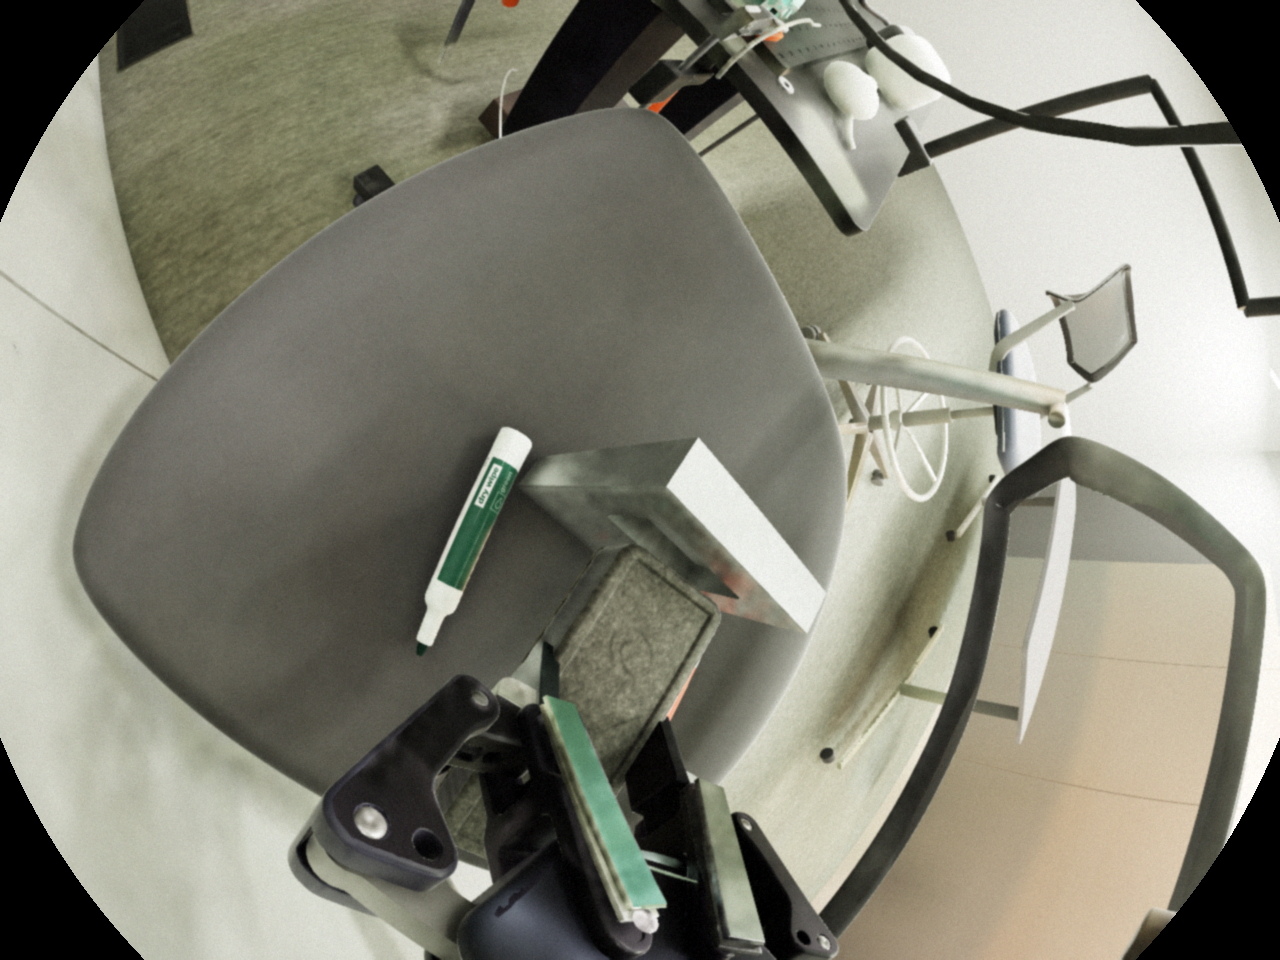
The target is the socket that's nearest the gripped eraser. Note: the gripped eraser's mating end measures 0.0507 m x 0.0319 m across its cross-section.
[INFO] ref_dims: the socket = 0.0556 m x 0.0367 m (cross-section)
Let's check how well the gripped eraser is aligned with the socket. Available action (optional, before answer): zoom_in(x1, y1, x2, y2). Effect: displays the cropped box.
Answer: zoom_in(530, 470, 810, 750)
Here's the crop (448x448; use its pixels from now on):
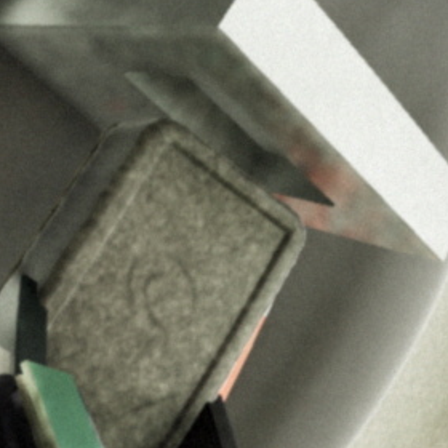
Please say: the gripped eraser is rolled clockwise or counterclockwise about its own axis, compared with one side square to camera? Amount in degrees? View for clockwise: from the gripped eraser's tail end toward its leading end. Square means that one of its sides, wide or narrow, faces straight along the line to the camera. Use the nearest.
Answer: 25° clockwise
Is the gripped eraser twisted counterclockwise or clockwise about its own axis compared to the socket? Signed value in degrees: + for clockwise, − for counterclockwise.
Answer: -11
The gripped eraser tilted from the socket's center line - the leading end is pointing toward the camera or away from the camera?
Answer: Away
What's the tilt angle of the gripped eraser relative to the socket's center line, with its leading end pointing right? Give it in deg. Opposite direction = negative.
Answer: -1
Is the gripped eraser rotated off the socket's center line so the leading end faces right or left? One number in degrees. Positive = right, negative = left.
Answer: -1
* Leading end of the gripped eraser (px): (212, 167)
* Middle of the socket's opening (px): (229, 140)
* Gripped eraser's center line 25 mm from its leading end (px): (160, 254)
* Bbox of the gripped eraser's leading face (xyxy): [119, 111, 311, 218]
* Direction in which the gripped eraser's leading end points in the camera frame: [0.51, -0.77, 0.39]
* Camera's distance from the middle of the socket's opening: 19.1 cm
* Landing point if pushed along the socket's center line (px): (230, 139)
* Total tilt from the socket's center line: 2°
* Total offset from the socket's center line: 1.5 mm
